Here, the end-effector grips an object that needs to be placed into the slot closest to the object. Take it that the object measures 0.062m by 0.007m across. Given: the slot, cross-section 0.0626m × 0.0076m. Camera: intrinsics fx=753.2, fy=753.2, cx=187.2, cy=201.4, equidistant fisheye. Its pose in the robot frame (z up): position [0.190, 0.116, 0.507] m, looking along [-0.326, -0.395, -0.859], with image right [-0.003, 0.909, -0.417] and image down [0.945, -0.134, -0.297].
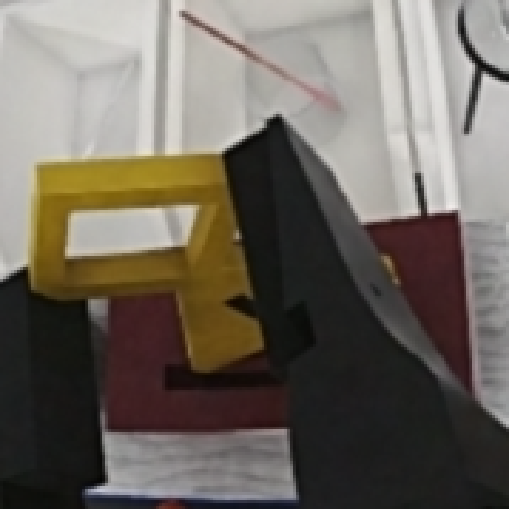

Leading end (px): (296, 321)
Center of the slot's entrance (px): (265, 372)
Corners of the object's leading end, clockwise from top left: (201, 351), (393, 262), (401, 286), (206, 374)
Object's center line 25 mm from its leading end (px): (251, 297)
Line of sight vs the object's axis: 29°
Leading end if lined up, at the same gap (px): (260, 370)
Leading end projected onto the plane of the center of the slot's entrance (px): (301, 324)
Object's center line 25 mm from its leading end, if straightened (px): (266, 305)
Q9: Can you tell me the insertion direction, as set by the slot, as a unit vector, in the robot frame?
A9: [0.00, 0.00, -1.00]
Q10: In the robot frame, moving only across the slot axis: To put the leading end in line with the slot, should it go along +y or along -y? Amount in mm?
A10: 10.5 mm -y
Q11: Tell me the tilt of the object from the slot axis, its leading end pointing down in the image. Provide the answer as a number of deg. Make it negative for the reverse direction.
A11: +1
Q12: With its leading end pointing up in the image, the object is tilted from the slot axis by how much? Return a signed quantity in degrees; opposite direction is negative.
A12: -1
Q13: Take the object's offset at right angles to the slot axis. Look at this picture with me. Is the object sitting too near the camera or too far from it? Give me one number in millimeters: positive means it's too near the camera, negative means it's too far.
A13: +4.3 mm
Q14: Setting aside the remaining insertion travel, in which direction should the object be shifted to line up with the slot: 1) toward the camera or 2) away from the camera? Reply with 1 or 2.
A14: 2
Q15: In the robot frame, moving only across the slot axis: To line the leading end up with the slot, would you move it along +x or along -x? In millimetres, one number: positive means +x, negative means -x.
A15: +12.6
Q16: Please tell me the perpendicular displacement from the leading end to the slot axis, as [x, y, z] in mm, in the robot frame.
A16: [12.6, -10.5, 0.0]
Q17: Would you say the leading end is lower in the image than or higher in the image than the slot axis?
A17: Higher
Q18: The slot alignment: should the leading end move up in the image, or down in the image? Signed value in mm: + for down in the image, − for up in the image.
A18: +15.8
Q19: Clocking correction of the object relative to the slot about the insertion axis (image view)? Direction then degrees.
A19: CW 17 deg
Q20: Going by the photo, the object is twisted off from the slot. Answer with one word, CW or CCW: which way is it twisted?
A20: CCW
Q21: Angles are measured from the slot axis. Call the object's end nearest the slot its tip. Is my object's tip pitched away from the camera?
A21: No.
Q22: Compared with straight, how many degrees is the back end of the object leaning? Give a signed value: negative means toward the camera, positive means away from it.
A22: +10°
